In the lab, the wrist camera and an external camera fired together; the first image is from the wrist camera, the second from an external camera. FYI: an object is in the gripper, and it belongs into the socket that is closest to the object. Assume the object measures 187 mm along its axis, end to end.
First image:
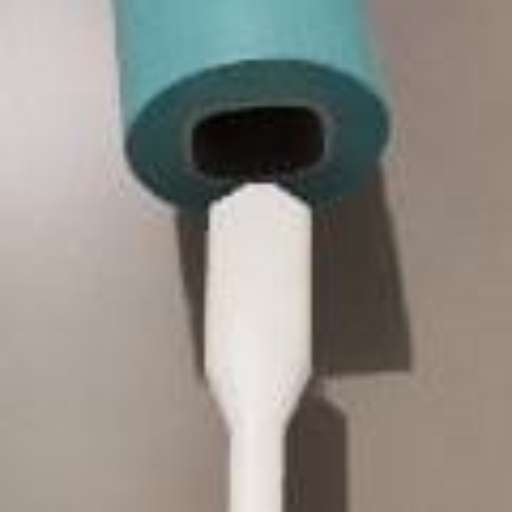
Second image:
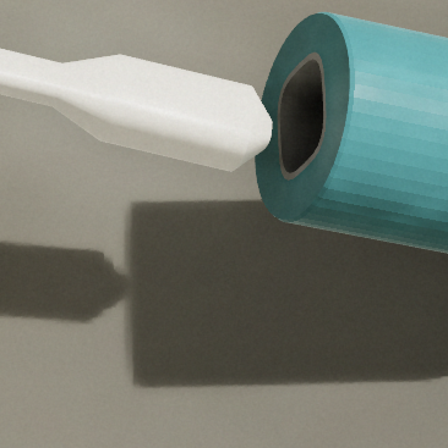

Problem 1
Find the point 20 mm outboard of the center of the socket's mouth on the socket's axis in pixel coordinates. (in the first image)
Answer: (276, 278)
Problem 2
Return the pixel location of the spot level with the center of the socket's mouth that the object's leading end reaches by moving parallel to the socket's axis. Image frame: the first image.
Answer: (258, 178)
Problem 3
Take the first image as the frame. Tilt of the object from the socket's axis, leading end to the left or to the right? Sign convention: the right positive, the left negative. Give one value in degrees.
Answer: 7
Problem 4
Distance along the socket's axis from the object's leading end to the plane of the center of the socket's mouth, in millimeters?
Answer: 2 mm
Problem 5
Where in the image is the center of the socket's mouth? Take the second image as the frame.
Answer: (301, 116)
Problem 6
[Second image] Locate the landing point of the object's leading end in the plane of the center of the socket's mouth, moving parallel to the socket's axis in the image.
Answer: (279, 137)
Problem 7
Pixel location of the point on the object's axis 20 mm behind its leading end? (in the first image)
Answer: (258, 336)
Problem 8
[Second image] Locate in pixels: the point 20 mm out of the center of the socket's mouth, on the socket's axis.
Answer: (176, 90)
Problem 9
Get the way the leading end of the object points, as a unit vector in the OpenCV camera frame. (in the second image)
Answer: [0.94, 0.23, 0.24]
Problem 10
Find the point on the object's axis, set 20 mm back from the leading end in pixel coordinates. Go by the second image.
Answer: (136, 103)
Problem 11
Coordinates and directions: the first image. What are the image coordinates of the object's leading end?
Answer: (260, 191)
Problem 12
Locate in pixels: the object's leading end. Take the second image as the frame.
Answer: (267, 135)
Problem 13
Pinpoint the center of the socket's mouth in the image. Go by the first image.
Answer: (258, 143)
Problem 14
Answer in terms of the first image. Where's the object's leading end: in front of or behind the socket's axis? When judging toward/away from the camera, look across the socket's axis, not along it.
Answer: Behind
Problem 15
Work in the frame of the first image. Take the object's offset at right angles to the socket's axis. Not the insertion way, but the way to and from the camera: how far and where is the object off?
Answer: 7 mm too far from the camera
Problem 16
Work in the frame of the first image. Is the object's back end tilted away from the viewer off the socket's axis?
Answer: Yes
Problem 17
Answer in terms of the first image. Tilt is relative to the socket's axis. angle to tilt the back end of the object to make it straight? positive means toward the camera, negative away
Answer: +7°
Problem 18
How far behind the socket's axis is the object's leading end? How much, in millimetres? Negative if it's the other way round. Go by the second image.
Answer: 6
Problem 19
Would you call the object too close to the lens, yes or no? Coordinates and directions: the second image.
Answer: No
